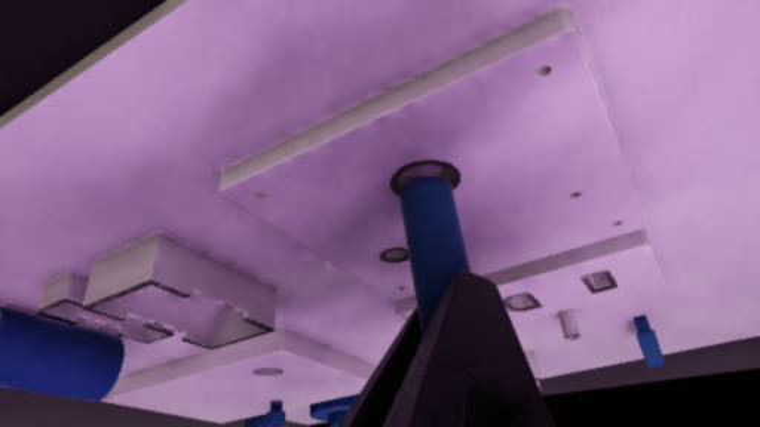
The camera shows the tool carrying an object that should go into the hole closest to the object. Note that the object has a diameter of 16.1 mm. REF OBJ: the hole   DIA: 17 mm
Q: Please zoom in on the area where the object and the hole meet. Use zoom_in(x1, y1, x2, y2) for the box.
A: zoom_in(280, 120, 520, 360)
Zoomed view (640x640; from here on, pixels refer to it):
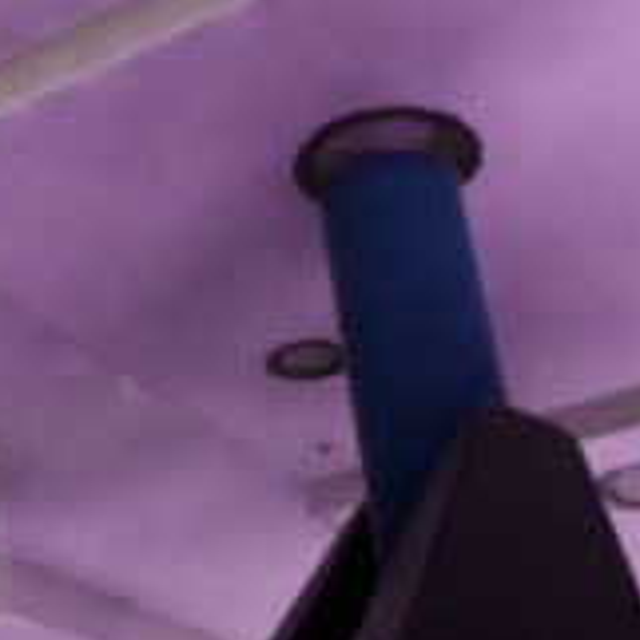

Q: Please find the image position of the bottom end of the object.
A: [387, 189]

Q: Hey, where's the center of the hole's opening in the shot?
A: [386, 164]

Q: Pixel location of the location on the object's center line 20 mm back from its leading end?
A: [417, 342]

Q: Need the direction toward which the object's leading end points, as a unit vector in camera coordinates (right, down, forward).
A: [-0.11, -0.83, 0.54]

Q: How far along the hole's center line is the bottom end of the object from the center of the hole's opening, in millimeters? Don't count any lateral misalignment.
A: 4.8 mm

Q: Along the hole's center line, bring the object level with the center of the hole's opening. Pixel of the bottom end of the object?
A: [383, 155]

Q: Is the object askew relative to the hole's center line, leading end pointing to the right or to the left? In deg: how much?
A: 3 deg left

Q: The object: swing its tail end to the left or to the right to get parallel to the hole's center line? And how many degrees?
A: 3 deg left

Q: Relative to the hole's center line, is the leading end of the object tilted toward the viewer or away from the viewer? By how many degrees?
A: 1 deg away

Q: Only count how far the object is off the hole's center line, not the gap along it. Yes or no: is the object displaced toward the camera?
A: Yes

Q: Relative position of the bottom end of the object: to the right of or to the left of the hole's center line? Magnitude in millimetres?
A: 0.3 mm left

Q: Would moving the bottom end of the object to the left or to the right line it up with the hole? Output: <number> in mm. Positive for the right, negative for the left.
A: 0.3

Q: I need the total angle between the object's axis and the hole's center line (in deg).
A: 3
